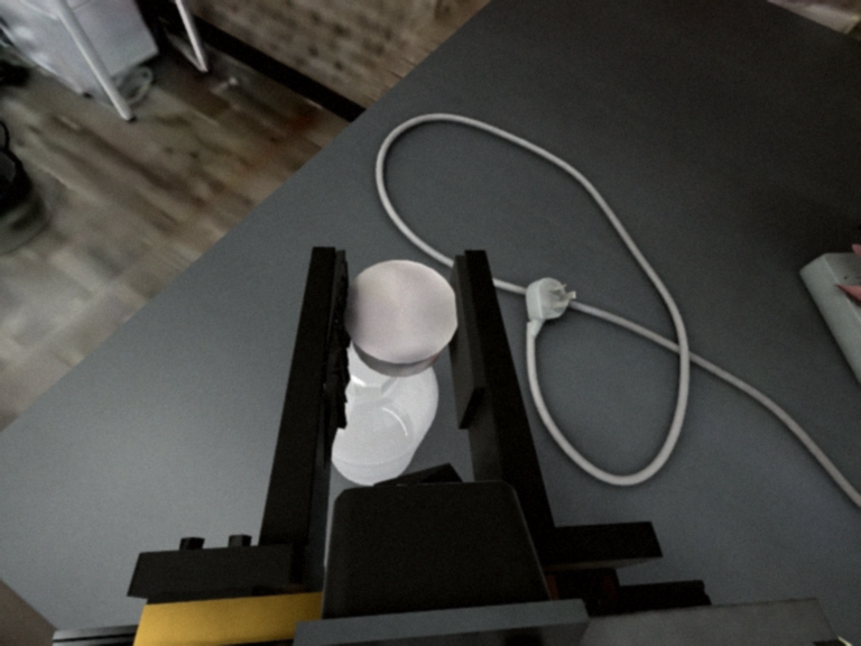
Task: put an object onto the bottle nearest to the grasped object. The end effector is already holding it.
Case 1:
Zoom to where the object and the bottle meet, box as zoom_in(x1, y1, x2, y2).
zoom_in(280, 260, 480, 460)
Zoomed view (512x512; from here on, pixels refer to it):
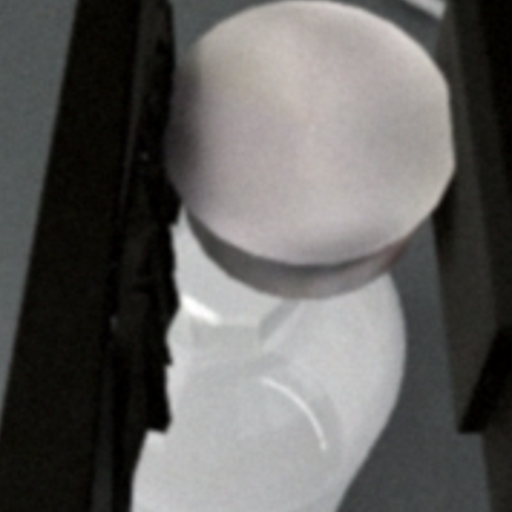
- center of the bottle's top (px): [225, 247]
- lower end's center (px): [305, 184]
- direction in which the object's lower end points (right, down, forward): [-0.11, 0.44, 0.89]
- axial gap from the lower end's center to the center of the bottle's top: 32.1 mm
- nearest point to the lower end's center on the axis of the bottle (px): [220, 159]
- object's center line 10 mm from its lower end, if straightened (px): [309, 150]
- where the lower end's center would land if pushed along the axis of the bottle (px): [295, 268]
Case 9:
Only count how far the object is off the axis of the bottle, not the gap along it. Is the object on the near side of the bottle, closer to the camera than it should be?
Yes
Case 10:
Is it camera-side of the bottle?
Yes.
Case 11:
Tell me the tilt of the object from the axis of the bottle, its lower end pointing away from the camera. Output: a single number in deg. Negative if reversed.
-1
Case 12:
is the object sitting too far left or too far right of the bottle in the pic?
too far right
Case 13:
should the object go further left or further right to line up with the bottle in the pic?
further left
